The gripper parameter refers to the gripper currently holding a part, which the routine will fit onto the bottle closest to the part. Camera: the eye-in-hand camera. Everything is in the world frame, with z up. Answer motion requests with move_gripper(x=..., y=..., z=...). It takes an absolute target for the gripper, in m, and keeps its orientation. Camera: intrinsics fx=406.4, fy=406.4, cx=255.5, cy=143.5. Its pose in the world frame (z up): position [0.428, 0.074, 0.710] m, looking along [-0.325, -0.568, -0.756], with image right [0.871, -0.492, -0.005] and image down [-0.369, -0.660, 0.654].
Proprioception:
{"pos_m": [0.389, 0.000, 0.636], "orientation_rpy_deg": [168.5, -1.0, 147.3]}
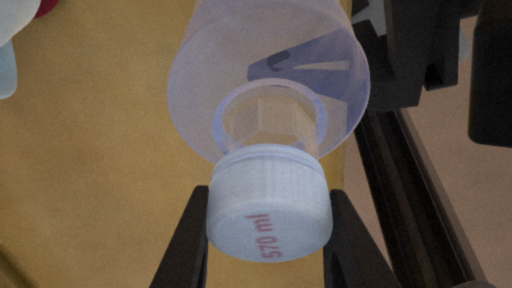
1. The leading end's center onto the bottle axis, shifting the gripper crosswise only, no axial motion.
move_gripper(x=0.391, y=0.001, z=0.636)
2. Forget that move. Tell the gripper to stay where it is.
move_gripper(x=0.389, y=0.000, z=0.636)
